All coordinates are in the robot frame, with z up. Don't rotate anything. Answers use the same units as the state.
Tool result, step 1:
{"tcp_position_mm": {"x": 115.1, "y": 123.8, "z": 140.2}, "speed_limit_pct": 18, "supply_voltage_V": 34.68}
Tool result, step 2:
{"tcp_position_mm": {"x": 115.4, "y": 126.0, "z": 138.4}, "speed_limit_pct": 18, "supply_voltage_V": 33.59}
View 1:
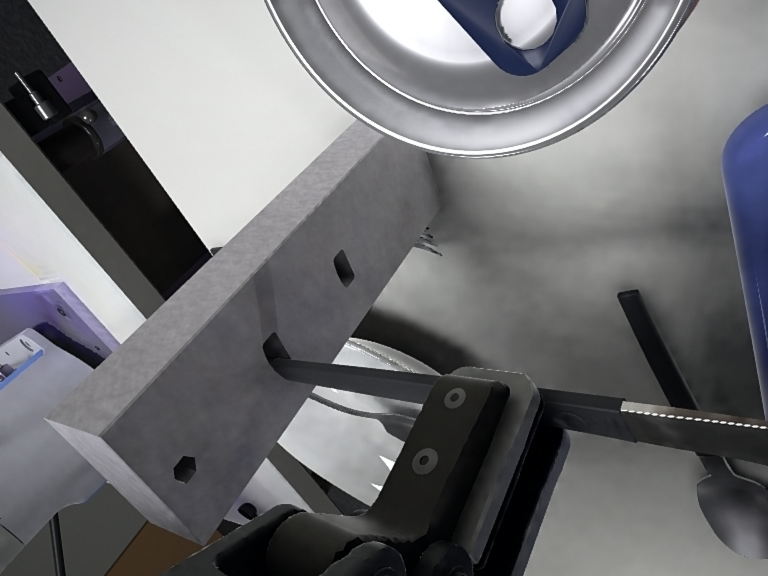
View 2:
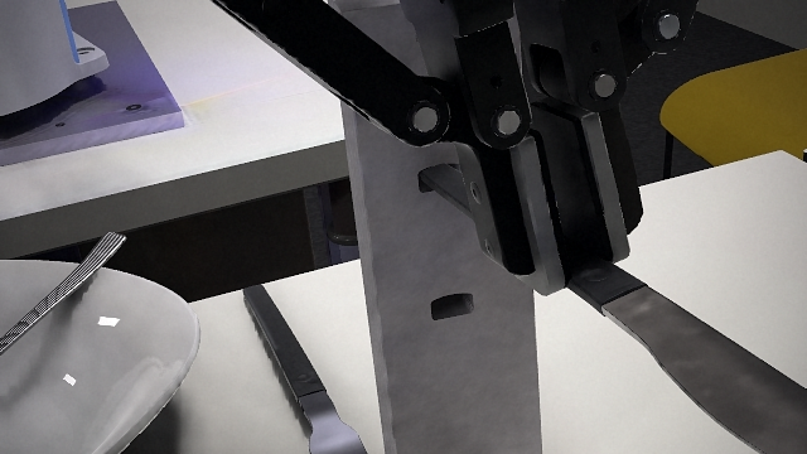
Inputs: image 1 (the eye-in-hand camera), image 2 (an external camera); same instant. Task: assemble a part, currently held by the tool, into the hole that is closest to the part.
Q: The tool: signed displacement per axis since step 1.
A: {"x": 0.3, "y": 2.2, "z": -1.8}
